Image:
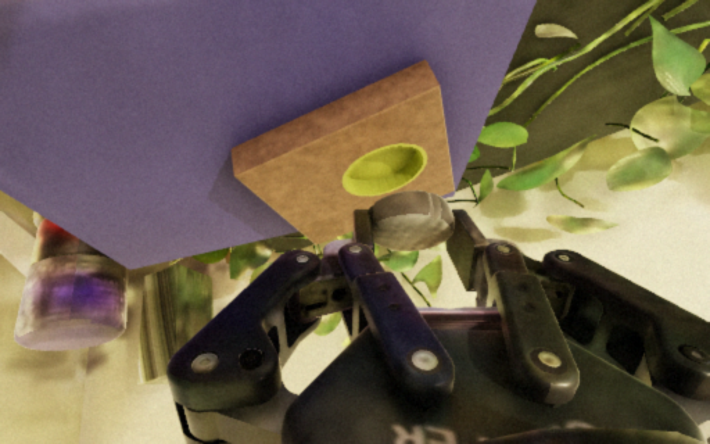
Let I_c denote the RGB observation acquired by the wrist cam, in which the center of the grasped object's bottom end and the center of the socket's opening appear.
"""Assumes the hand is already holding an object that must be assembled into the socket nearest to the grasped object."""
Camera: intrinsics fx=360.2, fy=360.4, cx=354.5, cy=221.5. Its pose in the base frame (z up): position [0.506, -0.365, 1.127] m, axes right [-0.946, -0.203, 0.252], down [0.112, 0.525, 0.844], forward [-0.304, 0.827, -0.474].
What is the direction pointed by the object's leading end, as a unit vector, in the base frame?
[-0.25, 0.01, -0.97]

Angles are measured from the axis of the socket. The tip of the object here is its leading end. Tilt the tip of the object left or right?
Left

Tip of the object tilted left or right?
Right

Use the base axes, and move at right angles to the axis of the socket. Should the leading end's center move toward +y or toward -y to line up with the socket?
+y

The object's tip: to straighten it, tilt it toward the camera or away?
Toward, by 8°.

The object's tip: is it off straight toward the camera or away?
Away, by 8°.

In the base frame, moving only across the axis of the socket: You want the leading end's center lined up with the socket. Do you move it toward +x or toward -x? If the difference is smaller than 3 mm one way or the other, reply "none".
none

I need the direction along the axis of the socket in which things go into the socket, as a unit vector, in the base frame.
[0.00, 0.00, -1.00]

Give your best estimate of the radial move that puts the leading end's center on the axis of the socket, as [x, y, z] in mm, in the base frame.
[1.7, 4.6, 0.0]

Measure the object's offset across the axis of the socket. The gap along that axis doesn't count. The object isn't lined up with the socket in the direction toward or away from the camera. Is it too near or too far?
Too near

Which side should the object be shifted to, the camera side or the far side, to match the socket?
The far side, 3.2 mm.

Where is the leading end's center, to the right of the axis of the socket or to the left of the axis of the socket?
Right

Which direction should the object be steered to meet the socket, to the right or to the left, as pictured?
It should be steered to the left.

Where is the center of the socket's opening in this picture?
(384, 172)

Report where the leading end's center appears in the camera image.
(407, 209)

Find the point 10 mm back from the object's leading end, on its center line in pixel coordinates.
(408, 226)

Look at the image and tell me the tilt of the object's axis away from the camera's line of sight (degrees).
56 deg

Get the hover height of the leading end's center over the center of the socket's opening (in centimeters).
2.66 cm

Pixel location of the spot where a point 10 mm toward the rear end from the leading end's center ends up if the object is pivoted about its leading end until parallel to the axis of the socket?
(413, 226)

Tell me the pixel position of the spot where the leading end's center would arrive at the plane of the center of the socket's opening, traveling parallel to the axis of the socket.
(390, 166)

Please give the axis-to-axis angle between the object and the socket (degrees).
14 deg
